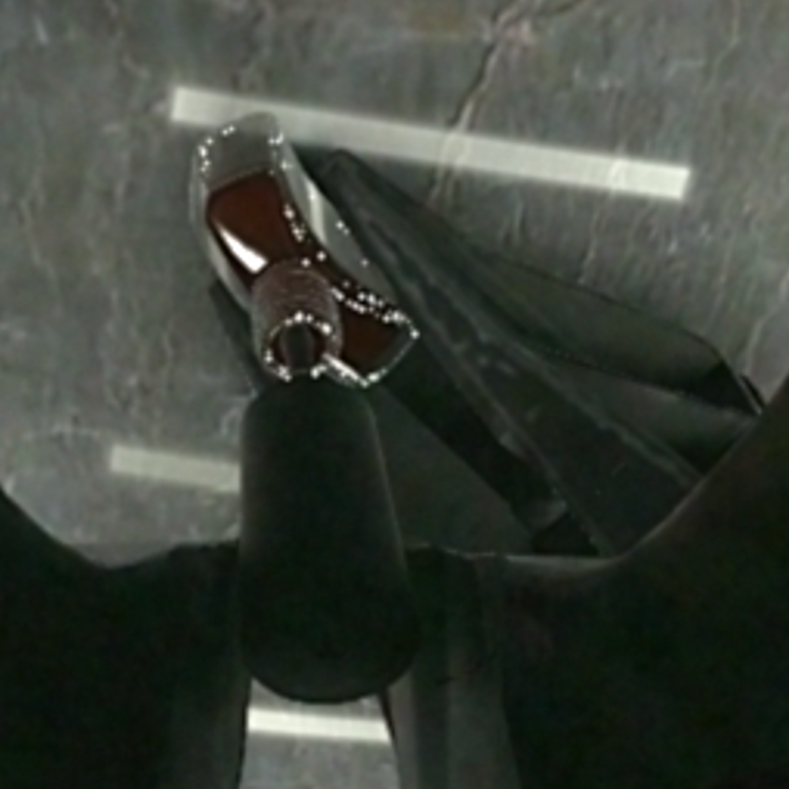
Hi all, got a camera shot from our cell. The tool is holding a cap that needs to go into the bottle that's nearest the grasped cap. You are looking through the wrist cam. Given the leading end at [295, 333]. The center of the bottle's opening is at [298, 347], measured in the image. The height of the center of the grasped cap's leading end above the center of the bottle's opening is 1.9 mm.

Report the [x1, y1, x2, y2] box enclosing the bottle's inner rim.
[270, 323, 325, 369]

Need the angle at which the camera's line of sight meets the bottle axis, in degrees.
32 degrees

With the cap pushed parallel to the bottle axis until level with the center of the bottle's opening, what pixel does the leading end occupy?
[295, 326]

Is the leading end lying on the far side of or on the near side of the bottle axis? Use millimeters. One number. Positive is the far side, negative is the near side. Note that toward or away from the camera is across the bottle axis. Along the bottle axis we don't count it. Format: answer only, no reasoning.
-3

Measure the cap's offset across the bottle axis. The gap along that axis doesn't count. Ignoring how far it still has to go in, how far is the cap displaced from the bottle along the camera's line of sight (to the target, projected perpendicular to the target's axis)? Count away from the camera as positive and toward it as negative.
-3 mm

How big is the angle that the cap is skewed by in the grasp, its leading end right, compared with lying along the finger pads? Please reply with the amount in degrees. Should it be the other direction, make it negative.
-4

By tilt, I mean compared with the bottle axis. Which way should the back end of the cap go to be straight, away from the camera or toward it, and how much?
Away from the camera, 4 degrees.

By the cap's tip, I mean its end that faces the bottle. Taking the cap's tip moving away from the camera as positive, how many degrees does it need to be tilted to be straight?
-4°

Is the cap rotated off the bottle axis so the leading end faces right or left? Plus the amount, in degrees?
left, 1 degree

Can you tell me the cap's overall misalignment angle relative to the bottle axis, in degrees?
5 degrees

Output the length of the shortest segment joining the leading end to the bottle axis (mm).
3 mm
